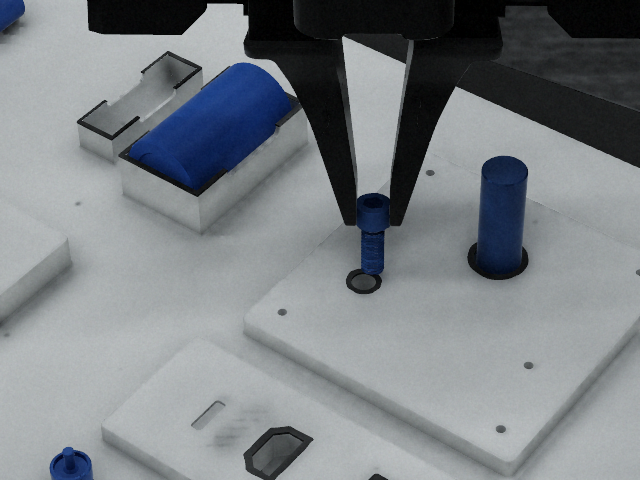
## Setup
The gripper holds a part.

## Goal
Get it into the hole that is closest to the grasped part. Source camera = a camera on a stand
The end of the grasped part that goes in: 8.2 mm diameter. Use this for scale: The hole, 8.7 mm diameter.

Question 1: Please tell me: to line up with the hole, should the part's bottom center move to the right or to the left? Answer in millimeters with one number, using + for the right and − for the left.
-3.1

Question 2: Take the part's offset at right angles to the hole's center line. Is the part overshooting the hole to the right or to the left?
right

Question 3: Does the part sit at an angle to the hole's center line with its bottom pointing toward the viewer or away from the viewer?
Toward

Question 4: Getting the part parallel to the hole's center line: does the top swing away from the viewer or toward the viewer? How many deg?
8 deg toward

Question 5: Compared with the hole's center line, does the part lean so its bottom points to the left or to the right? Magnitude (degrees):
1 deg left

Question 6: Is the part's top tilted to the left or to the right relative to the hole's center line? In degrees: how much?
1 deg right

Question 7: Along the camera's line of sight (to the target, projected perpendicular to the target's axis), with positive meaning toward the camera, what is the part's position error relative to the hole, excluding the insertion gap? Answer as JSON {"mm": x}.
{"mm": -4.8}

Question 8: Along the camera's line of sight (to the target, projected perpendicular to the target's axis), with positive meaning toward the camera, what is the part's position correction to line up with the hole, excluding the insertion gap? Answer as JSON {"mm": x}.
{"mm": 4.8}
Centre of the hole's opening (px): (363, 281)
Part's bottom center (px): (372, 269)
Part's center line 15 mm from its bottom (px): (373, 234)
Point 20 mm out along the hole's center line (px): (363, 240)
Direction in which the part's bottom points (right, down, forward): [0.00, 0.81, 0.58]
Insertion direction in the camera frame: [0.02, 0.72, 0.69]
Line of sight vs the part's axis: 54 deg
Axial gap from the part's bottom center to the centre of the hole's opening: 1.2 mm
